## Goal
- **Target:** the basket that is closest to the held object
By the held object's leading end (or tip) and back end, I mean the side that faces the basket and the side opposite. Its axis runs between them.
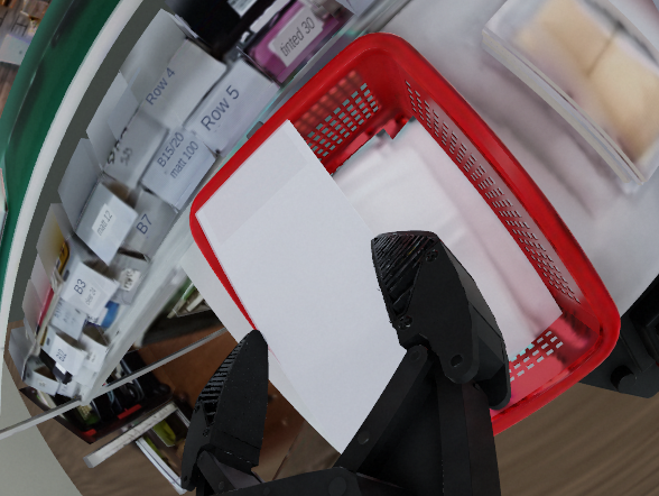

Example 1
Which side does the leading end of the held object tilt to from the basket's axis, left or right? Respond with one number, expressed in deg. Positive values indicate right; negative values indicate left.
5
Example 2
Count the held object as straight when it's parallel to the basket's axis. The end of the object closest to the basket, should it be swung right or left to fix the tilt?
It should be swung left.
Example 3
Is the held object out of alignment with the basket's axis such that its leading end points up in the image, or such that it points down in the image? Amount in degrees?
7° down
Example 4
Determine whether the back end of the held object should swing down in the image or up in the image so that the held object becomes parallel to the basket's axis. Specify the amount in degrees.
7° down
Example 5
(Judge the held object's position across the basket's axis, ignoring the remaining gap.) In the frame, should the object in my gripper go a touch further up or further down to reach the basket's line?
up
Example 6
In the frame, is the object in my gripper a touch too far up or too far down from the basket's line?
down
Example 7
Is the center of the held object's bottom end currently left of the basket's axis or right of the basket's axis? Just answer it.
Left
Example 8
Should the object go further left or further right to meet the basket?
right
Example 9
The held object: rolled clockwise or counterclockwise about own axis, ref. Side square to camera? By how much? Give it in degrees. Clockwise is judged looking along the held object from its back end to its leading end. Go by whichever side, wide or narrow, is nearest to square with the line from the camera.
18° counterclockwise
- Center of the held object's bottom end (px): [314, 292]
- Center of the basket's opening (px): [394, 282]
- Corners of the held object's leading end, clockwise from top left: [289, 120], [482, 384], [344, 453], [197, 214]
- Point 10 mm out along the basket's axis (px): [391, 287]
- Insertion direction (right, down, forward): [0.33, 0.00, 0.95]
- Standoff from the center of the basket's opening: 19 mm
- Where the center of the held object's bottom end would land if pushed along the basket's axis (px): [326, 284]
